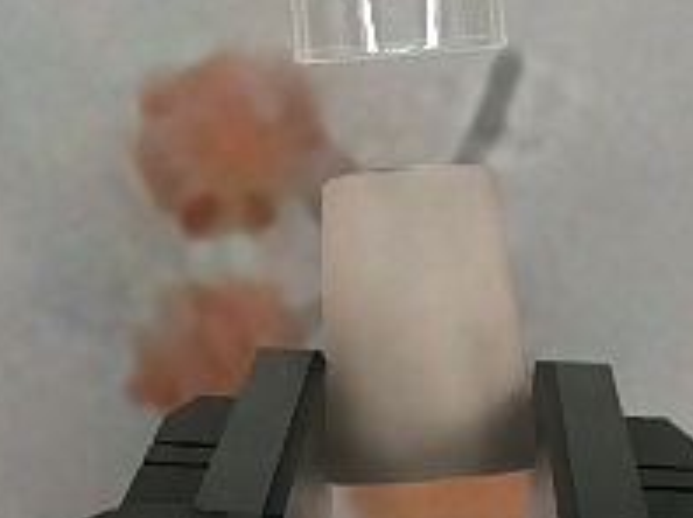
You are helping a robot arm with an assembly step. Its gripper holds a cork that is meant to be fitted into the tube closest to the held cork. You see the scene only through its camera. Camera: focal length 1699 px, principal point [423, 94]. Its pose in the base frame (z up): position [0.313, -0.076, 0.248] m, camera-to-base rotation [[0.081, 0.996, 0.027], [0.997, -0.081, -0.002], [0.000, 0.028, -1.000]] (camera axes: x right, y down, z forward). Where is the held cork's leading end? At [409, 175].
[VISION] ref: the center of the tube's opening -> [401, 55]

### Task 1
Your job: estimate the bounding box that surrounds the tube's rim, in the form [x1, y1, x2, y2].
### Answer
[310, 47, 494, 62]
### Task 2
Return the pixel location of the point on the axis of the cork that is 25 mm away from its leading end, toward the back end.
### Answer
[430, 453]
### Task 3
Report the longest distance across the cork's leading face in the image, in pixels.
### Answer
175 px
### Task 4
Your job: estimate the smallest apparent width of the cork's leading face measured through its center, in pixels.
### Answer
21 px
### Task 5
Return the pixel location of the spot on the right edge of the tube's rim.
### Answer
[495, 47]
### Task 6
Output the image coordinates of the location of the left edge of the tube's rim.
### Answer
[308, 62]
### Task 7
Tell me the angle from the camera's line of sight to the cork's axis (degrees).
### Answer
83°
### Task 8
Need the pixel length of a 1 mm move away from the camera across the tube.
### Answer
0.0
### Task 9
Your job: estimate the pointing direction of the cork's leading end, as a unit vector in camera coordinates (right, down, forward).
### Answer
[-0.08, -0.98, 0.16]
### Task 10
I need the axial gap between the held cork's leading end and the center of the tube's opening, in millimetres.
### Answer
11.1 mm
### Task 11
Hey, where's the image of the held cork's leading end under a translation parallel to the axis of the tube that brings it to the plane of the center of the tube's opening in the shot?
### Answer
[399, 55]
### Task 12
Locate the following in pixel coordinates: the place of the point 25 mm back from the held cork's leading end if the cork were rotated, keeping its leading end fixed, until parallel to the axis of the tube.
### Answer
[431, 445]
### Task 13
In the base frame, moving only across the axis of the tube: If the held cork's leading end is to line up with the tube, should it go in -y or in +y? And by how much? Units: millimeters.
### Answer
+y, 0.2 mm
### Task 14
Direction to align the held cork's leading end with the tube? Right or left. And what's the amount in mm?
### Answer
Right, 0.2 mm
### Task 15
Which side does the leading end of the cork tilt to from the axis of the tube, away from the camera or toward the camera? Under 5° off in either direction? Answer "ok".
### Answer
Away
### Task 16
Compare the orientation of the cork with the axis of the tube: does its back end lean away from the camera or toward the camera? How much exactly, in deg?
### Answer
Toward, 11°
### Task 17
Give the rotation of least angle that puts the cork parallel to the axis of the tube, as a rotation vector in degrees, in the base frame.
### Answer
[0, 11, 0]
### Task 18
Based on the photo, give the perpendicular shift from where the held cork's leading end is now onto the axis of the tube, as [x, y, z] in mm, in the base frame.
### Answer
[0.0, 0.2, -1.5]
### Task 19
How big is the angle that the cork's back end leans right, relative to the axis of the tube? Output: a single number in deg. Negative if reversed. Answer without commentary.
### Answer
0
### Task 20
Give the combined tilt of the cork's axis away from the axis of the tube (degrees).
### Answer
11°
